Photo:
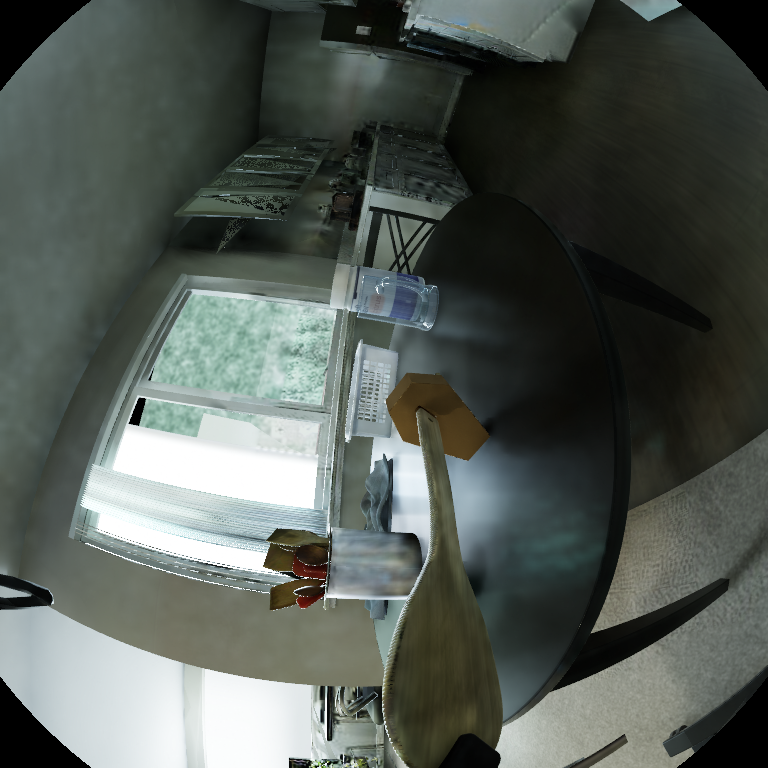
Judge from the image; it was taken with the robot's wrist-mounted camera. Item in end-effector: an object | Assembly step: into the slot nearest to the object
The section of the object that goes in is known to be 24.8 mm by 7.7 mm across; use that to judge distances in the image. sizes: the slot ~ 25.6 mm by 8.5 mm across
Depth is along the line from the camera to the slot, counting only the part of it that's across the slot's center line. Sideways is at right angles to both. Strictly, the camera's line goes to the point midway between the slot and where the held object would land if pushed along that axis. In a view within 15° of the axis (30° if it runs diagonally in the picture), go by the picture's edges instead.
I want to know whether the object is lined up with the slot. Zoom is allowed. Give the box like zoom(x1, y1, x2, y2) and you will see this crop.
zoom(400, 370, 500, 470)
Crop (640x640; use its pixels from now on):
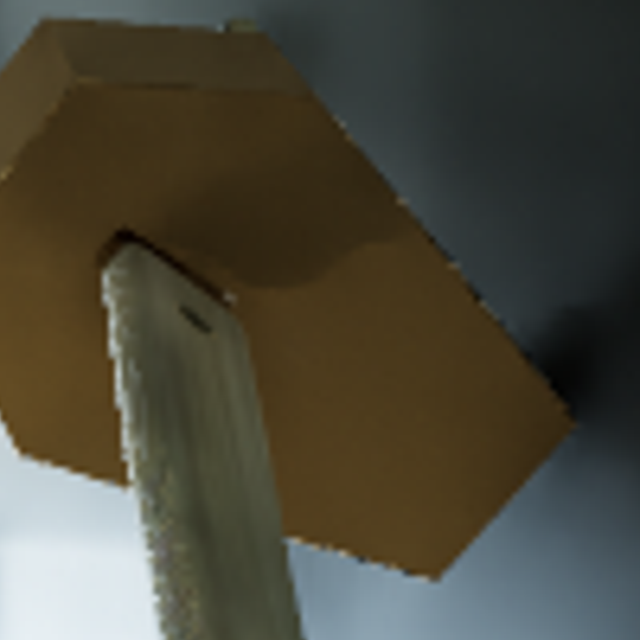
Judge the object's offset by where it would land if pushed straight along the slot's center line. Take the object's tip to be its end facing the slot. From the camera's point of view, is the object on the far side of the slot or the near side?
The near side
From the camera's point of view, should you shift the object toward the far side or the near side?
The far side
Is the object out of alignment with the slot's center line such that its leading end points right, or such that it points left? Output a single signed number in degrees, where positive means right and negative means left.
+8
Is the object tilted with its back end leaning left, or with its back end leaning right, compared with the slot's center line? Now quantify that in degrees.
left, 8°
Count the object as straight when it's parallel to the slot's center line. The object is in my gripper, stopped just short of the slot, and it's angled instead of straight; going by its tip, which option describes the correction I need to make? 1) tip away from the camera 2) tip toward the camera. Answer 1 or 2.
2
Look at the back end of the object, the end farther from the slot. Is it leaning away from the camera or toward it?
Toward it
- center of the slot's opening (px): (164, 282)
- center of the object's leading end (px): (173, 294)
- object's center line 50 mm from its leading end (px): (189, 439)
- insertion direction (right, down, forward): [-0.11, -0.36, 0.93]
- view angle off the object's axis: 24°
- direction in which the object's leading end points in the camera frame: [0.07, -0.31, 0.95]
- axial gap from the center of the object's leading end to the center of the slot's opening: 0.008 m
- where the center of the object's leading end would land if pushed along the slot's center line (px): (162, 272)
